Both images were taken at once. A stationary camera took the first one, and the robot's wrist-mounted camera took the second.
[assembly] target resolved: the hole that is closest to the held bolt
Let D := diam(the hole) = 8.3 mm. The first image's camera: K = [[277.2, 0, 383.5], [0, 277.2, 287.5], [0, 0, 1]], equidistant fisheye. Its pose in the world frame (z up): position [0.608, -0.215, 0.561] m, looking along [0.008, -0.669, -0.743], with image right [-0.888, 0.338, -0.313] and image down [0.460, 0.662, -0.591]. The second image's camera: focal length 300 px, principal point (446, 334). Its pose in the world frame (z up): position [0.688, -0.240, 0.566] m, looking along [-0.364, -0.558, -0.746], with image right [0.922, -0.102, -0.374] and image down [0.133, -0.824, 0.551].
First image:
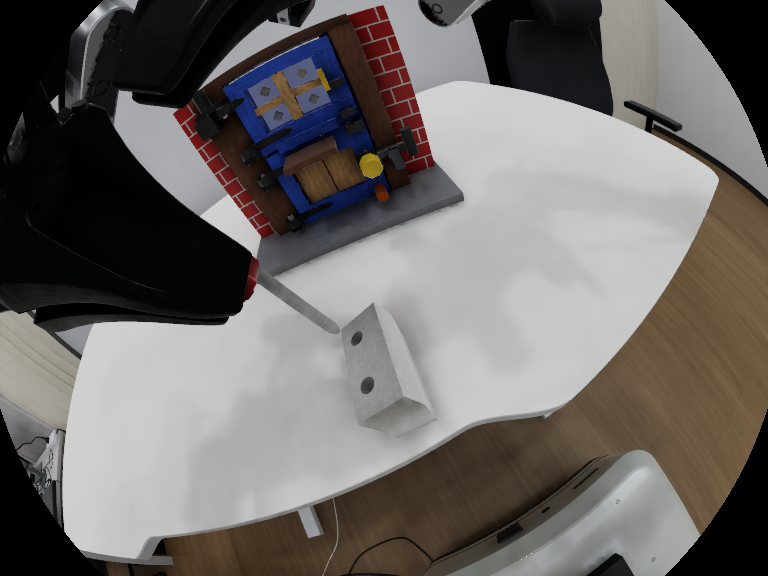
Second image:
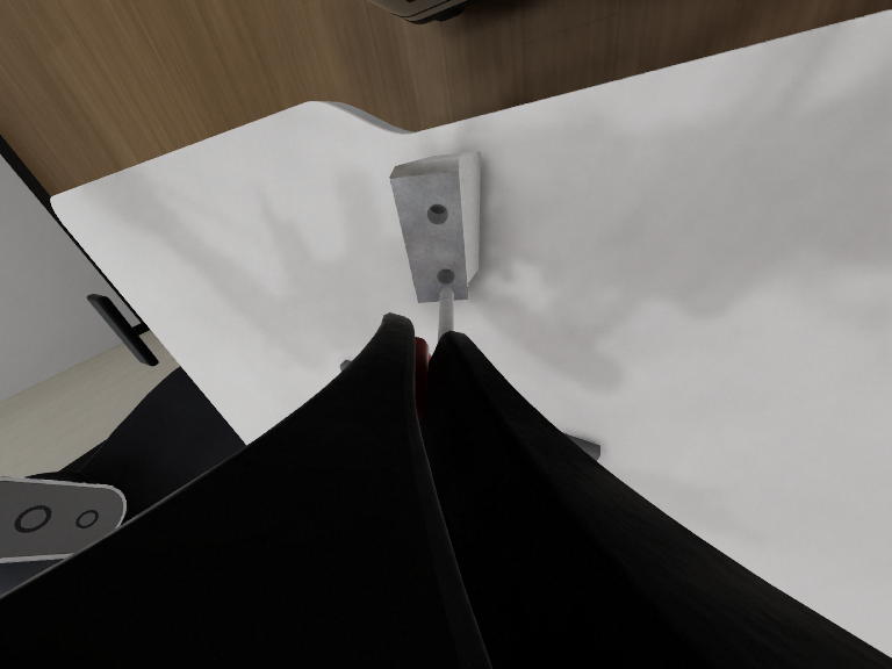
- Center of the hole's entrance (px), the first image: (356, 338)
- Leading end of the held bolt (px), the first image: (338, 332)
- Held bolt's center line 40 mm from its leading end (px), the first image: (271, 284)
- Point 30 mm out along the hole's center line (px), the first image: (310, 310)
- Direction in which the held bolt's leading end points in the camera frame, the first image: [0.66, 0.57, 0.49]
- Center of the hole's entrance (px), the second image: (445, 276)
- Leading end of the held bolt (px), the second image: (447, 288)
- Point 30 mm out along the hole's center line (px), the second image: (444, 319)
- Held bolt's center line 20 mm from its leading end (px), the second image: (446, 322)
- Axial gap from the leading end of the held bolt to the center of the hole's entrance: 11.9 mm
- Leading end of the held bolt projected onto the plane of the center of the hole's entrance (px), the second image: (447, 273)
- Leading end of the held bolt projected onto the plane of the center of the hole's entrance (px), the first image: (355, 342)

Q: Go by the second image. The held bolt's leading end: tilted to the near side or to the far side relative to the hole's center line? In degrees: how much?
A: Near side, 5°

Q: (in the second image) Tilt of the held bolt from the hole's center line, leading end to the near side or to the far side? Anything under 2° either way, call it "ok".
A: Near side

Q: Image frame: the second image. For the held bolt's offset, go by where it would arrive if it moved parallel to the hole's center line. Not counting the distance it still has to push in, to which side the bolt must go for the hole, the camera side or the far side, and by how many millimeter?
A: To the far side, 2.0 mm.

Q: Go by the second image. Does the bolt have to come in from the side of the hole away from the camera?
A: No

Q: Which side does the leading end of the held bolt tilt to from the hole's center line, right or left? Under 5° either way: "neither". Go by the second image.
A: neither
